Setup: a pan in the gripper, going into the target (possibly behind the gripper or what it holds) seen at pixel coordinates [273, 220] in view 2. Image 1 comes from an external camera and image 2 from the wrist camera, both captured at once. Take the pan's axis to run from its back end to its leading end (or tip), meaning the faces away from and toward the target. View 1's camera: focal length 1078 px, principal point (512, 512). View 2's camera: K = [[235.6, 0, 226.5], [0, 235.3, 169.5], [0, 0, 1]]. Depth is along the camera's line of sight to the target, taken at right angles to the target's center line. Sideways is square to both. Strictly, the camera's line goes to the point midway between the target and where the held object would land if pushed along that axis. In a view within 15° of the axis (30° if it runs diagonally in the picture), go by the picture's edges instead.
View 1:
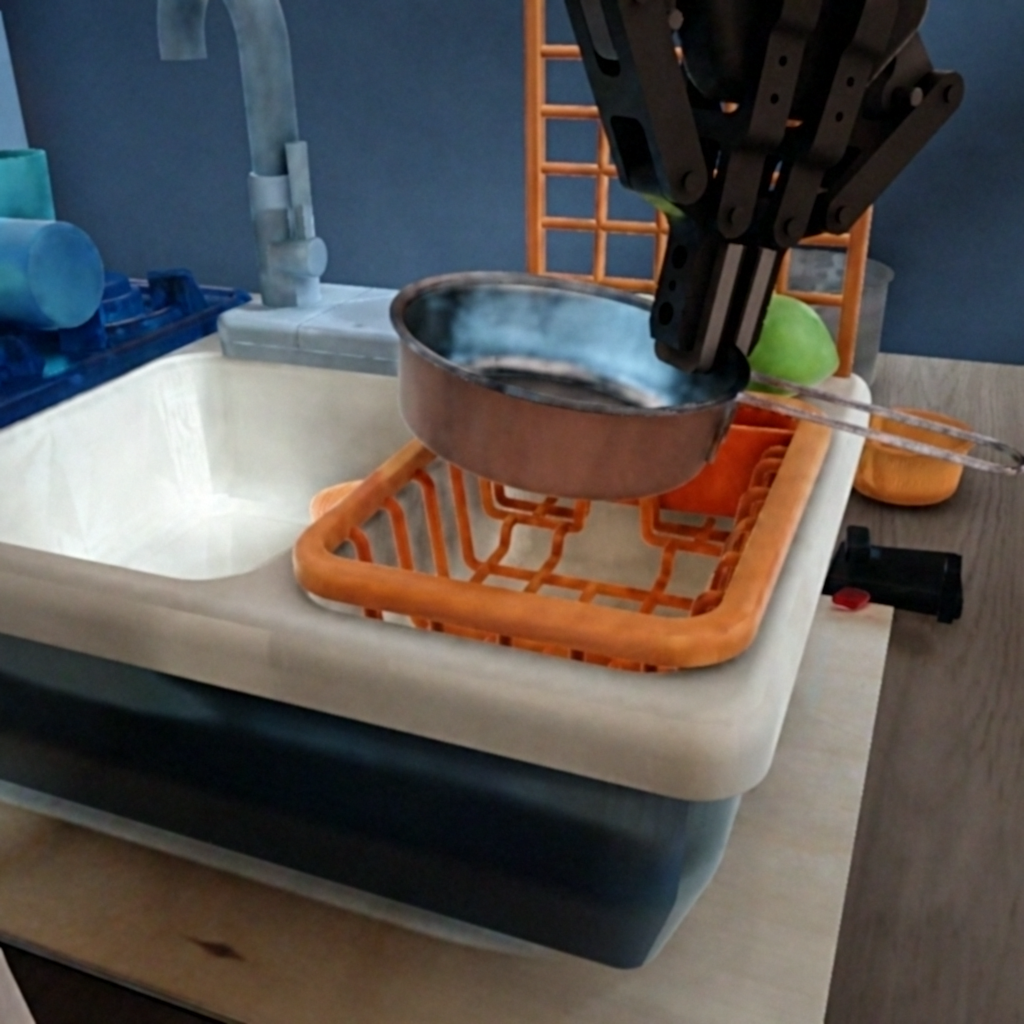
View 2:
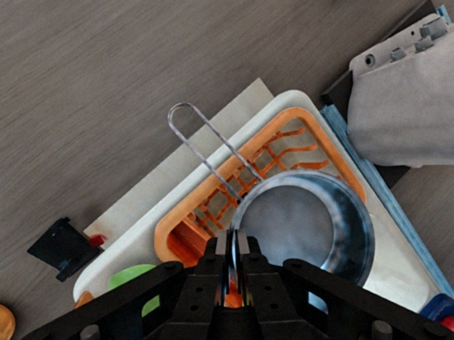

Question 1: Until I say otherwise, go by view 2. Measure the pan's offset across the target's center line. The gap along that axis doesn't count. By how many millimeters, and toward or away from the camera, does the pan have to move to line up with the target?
10.4 mm toward the camera.

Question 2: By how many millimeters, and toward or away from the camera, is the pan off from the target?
10.4 mm away from the camera.

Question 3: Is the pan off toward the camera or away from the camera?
away from the camera

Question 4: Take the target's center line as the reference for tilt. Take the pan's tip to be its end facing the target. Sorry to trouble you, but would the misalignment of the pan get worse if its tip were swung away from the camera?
Yes

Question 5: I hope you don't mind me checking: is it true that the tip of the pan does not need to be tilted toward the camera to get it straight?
No

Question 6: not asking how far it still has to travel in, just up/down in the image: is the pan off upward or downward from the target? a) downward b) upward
a

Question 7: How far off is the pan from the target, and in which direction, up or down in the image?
2.3 mm down
